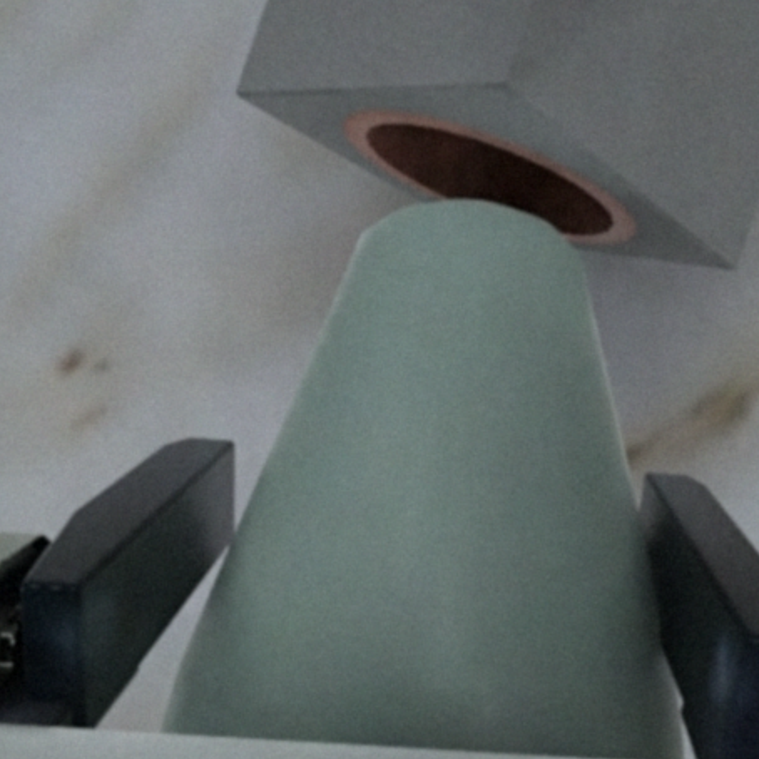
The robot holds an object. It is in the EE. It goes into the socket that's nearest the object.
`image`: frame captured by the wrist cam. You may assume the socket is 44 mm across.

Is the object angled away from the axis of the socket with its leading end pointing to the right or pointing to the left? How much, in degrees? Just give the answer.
13 degrees left
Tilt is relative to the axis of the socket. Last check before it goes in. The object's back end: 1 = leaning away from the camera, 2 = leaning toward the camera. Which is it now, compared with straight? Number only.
2
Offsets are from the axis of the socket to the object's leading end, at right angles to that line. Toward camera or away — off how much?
14.0 mm toward the camera.
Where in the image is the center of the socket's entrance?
x=490, y=184
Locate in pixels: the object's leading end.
x=476, y=211
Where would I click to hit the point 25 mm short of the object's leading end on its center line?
x=461, y=371
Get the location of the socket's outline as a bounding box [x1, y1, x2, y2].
[365, 123, 613, 235]
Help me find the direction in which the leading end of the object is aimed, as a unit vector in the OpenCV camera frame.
[0.09, -0.99, 0.12]
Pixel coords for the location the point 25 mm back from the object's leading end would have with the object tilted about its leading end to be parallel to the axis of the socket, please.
x=423, y=365
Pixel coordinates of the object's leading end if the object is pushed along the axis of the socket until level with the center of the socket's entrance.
x=493, y=161
